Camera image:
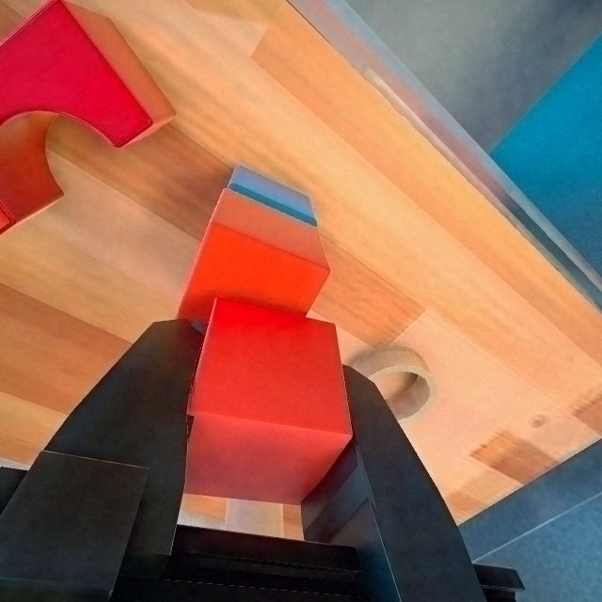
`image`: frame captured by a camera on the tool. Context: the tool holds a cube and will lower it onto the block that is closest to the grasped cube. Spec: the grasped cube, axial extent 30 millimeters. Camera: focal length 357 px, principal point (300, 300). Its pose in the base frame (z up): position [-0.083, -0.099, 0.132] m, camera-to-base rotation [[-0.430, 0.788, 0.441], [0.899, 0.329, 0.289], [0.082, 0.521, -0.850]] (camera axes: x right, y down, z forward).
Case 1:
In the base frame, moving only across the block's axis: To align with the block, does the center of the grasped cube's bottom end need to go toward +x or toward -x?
+x

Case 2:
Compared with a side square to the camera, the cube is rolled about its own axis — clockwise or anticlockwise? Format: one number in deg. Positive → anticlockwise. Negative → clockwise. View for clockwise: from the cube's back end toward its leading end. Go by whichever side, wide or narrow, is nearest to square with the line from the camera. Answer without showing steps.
-11

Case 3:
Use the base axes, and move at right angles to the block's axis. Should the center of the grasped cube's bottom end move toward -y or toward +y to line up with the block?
-y

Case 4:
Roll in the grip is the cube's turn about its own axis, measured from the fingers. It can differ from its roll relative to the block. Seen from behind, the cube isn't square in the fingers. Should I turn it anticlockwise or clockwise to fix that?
clockwise

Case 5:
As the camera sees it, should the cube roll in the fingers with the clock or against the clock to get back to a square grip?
with the clock

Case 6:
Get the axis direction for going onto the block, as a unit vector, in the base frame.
[0.00, 0.00, -1.00]

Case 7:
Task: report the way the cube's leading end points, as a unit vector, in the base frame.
[-0.12, 0.00, -0.99]

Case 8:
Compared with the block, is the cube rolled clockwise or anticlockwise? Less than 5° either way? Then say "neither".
Anticlockwise

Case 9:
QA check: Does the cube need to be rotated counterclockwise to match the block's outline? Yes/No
No

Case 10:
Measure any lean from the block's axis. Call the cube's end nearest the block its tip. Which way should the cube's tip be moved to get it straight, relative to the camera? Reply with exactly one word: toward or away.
away

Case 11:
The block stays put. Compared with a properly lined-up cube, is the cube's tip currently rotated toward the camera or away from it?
The tip is rotated 6° toward the camera.

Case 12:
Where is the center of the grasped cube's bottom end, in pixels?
(263, 351)

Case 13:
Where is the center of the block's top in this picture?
(228, 347)

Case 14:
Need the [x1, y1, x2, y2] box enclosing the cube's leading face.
[198, 295, 336, 396]

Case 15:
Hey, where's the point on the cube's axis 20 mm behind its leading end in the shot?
(258, 419)

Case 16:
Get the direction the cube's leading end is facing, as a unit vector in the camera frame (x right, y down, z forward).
[-0.03, -0.61, 0.79]

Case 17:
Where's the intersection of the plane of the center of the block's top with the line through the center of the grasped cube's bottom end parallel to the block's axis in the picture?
(263, 347)

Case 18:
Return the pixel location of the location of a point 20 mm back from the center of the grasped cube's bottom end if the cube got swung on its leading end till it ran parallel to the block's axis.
(262, 412)

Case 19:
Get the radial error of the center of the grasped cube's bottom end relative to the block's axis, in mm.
9 mm
